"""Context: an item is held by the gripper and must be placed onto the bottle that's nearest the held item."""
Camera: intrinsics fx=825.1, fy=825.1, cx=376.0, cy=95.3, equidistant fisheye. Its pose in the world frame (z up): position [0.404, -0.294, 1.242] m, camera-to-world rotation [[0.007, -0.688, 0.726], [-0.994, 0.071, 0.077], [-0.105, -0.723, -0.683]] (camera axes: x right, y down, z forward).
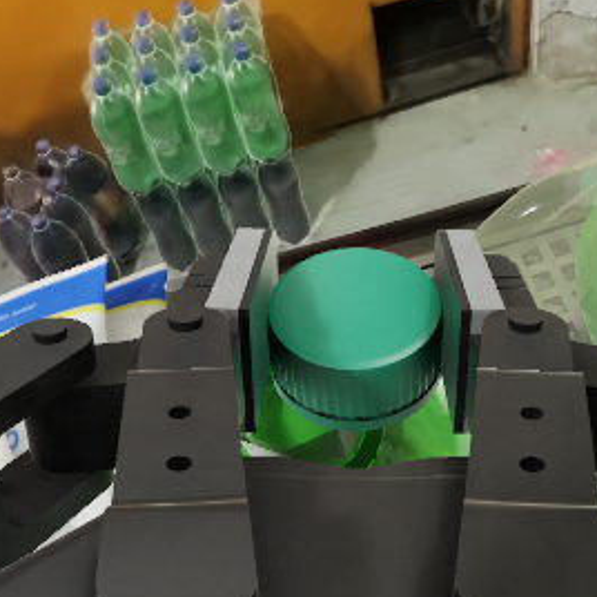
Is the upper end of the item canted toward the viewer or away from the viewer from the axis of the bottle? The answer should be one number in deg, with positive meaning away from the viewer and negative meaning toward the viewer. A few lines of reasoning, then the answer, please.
Bottom at [356, 363]
10 mm back along its center line: [355, 327]
If it were straight, that would be at [349, 337]
The difference has a component of 8.6 px away from the viewer
At about 4.85 px/mm, that's 8.6 / 4.85 = 1.8 mm
Its upper end leans asin(1.8 / 10) = 10° that way, so its bottom points toward the viewer
Answer: 10
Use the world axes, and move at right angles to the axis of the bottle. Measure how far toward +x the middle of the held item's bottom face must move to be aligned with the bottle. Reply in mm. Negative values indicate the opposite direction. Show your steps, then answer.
Move to the right ≈ -13.7 mm, along [0.33, -0.94, 0.00]
Move away from the viewer ≈ 1.7 mm, along [0.94, 0.33, 0.00]
x: -13.7 × 0.33 + 1.7 × 0.94 = -2.9 mm
Answer: -2.9
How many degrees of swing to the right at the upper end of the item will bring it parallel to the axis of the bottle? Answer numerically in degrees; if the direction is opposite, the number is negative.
-9
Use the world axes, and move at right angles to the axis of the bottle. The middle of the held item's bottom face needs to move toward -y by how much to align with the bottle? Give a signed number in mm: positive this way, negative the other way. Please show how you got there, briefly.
Move to the right ≈ -13.7 mm, along [0.33, -0.94, 0.00]
Move away from the viewer ≈ 1.7 mm, along [0.94, 0.33, 0.00]
y: -13.7 × -0.94 + 1.7 × 0.33 = 13.4 mm
Answer: -13.4
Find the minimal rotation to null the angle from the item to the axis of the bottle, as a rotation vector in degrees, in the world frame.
[-5, -13, 0]
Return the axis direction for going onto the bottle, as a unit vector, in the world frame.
[0.00, 0.00, -1.00]
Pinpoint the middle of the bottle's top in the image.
[290, 393]
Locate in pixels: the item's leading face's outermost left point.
[273, 382]
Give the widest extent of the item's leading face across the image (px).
170 px
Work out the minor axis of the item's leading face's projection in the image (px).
127 px
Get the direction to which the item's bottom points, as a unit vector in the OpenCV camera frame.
[0.01, 0.86, 0.51]
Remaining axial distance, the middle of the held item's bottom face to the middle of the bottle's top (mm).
5.8 mm
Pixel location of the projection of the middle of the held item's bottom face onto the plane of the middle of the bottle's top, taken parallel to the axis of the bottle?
[360, 377]
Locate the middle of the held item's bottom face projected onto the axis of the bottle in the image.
[284, 379]
